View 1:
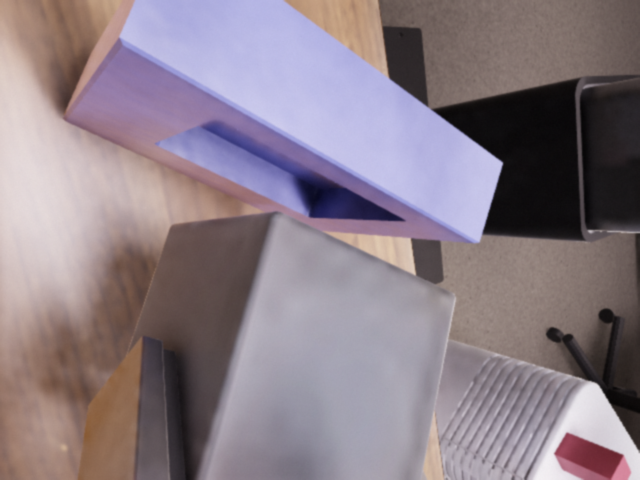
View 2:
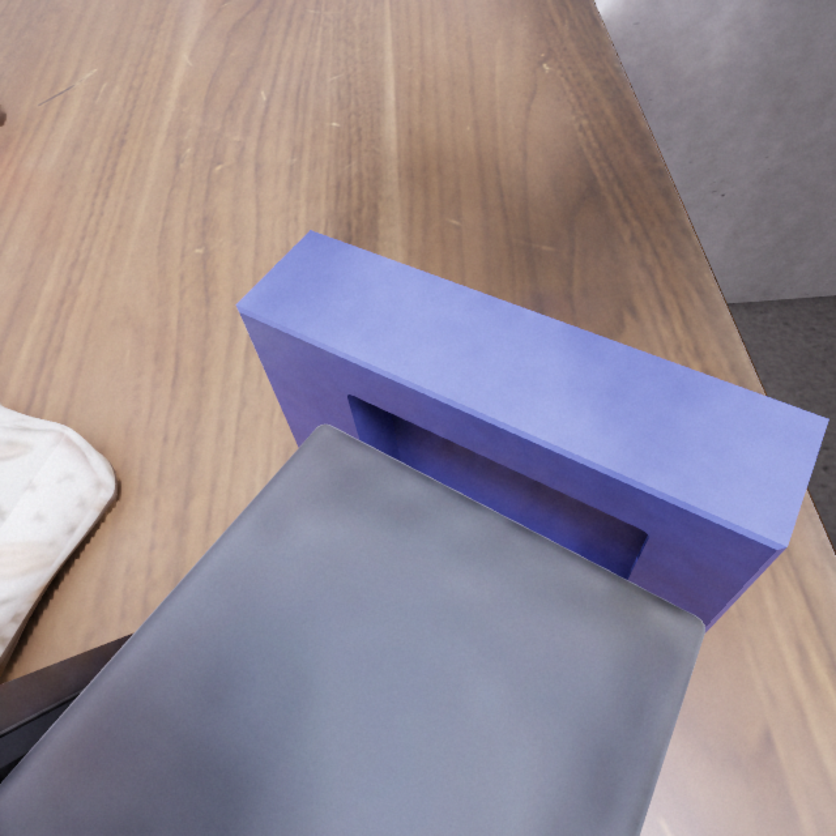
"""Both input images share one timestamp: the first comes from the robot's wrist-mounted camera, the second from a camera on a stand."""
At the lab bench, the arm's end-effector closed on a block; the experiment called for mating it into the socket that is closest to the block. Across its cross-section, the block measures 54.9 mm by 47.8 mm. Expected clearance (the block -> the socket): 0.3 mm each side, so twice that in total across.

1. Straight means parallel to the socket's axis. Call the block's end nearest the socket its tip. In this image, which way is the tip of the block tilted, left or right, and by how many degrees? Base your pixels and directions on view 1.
Left, 3.9 degrees
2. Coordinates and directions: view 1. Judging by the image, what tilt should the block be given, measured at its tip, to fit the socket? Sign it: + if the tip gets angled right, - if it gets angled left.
3.9°
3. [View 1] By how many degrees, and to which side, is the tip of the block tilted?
3.9° to the left
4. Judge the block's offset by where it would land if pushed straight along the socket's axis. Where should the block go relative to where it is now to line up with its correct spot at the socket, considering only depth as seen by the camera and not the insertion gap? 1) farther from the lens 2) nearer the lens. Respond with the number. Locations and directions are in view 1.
1
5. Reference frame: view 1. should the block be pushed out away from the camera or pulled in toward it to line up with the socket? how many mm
pushed out away from the camera, 11.2 mm
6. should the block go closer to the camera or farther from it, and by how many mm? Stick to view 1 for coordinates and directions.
farther from the camera, 11.2 mm
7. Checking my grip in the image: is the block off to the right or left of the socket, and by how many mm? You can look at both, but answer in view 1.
Right, 15.2 mm
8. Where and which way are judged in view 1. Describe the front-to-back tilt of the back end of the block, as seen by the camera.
Leaning toward the camera
